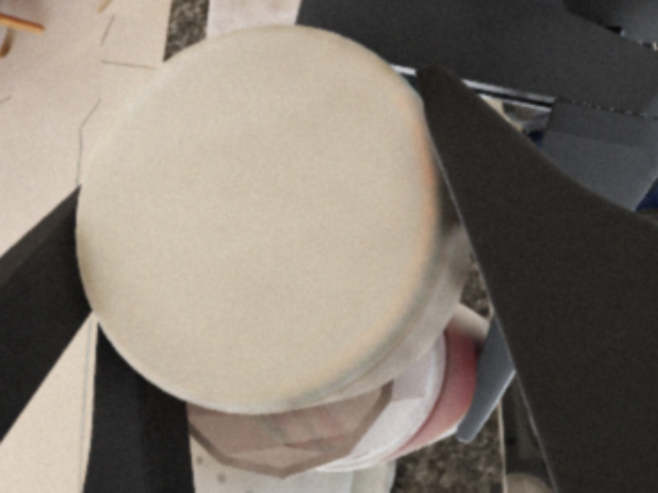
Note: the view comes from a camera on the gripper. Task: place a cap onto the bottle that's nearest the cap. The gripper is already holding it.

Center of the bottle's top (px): (268, 351)
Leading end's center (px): (310, 244)
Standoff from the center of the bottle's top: 4.3 mm
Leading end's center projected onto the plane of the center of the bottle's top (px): (322, 251)
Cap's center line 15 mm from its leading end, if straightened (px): (256, 213)
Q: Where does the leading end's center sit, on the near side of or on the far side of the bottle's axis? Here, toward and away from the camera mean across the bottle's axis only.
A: Near side
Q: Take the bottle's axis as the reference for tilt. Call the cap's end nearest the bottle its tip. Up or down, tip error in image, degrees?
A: Up 1.7°
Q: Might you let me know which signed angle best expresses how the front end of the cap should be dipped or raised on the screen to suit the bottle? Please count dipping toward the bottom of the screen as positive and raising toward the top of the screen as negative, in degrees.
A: +1.7°
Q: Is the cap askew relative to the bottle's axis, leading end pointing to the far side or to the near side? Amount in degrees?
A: 4.5° to the far side
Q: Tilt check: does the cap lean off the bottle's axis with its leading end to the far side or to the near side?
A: Far side
